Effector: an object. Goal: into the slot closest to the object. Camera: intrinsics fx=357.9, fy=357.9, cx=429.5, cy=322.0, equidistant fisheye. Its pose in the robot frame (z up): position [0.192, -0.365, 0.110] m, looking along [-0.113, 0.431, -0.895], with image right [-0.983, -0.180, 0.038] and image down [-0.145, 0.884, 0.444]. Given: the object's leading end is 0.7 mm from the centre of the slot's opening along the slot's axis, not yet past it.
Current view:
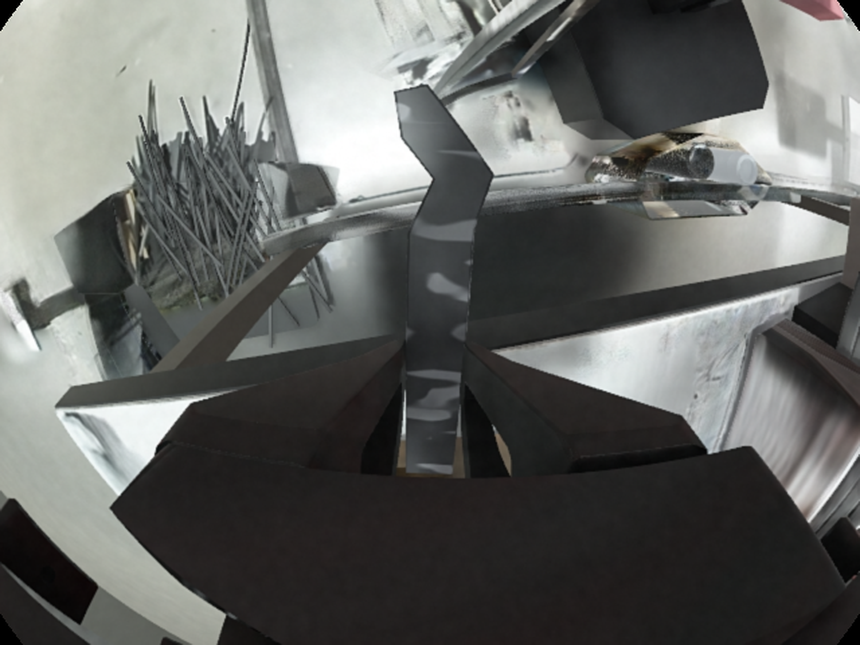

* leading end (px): (429, 471)
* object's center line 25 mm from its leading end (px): (431, 425)
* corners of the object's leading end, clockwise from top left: (406, 466), (452, 468), (452, 475), (405, 473)
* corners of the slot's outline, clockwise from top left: (392, 467), (443, 465), (444, 476), (392, 478)
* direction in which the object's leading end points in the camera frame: [-0.03, 0.89, 0.45]
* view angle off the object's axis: 39 degrees
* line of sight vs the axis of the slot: 40 degrees
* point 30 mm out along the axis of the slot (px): (412, 415)
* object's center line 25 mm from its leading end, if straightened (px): (425, 425)
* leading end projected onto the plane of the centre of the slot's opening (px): (429, 472)

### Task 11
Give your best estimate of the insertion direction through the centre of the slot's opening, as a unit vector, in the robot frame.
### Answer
[-0.23, 0.97, 0.00]

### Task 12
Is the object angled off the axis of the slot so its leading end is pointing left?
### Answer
yes

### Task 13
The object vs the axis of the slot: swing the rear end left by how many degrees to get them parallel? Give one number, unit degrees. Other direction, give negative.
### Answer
5

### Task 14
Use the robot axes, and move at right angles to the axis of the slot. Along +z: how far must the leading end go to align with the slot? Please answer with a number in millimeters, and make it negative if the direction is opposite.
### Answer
-0.4

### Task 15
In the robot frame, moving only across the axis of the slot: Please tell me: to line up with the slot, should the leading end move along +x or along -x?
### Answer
+x

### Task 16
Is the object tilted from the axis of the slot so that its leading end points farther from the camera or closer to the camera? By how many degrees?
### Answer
1 degree farther

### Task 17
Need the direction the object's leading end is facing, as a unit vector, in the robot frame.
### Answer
[-0.15, 0.99, -0.01]
